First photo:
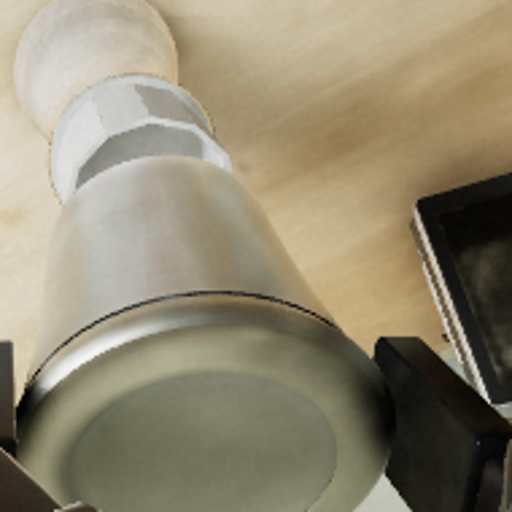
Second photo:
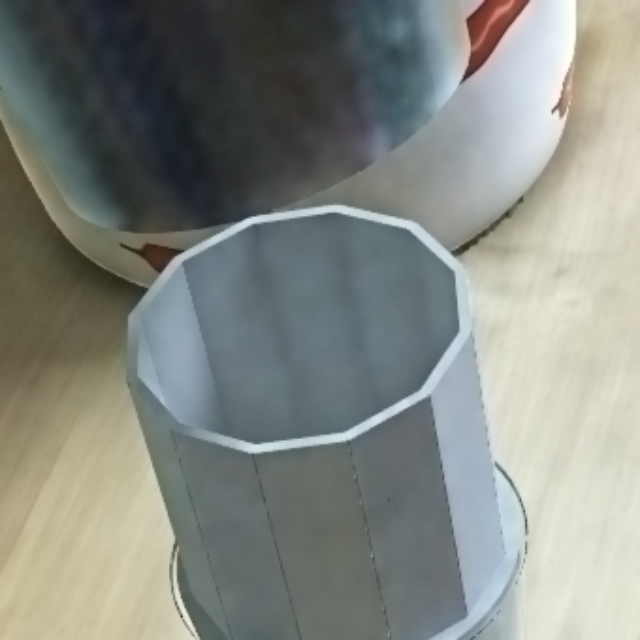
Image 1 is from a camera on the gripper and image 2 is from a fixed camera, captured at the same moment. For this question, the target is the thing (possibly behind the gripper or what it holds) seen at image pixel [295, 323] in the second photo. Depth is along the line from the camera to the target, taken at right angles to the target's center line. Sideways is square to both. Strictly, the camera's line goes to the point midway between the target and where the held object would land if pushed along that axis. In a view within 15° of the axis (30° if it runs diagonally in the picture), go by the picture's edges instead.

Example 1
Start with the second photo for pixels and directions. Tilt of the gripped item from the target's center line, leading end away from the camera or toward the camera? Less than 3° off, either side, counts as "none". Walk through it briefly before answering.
If it were straight, the gripped item would be seen about 53° from end-on
It's seen about 66° from end-on
Its back end leans 66 - 53 = 13° away from the camera, so its leading end points toward the camera
Final answer: Toward
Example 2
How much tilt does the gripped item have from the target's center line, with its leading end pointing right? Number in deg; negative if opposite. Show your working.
Leading end at (262, 110)
10 mm back along its center line: (231, 29)
If it were straight, that would be at (245, 35)
The difference has a component of 12.6 px left
At about 9.35 px/mm, that's 12.6 / 9.35 = 1.3 mm
Its back end leans asin(1.3 / 10) = 7° that way, so its leading end points right
Final answer: 7
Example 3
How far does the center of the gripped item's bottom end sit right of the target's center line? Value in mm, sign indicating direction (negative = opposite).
1.6
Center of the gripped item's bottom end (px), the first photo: (156, 251)
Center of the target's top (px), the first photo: (151, 203)
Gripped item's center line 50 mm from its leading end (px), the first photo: (189, 414)
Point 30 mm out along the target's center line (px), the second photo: (249, 120)
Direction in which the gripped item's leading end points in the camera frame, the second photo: [0.33, 0.72, 0.61]
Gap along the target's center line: 28.9 mm
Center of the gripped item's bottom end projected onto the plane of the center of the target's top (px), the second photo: (305, 306)
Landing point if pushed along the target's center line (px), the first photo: (139, 208)
